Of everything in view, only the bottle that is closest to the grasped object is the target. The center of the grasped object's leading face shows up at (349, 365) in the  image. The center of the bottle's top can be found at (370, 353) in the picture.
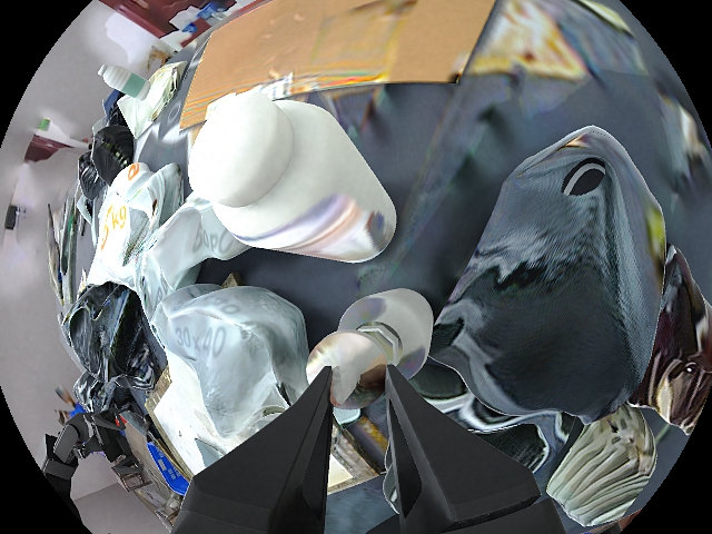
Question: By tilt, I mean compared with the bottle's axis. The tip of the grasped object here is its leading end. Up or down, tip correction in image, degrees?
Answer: Up 1.7°

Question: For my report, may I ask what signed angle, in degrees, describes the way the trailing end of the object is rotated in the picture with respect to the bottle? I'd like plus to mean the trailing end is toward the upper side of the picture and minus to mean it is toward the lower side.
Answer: +1.7°

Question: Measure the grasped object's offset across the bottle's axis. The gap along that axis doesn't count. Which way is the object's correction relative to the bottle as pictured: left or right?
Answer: Right

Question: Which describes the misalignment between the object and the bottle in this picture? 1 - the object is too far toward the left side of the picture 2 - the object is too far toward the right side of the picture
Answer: 1

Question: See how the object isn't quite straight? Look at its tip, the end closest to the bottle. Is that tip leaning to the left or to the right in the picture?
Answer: Left

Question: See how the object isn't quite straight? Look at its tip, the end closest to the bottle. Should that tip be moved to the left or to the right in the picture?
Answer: Right

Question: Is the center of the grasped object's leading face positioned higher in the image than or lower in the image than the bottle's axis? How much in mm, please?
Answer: Higher, 0.7 mm

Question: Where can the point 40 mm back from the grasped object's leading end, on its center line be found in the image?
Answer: (337, 399)

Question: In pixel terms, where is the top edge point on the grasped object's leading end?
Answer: (349, 328)

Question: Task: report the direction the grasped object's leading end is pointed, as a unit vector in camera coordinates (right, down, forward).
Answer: [0.09, 0.07, 0.99]

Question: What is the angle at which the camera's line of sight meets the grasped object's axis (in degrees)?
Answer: 18.9°

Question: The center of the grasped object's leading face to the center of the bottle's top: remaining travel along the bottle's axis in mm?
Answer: 25.0 mm

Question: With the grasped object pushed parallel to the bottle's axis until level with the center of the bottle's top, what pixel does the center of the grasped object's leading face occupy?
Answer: (364, 351)
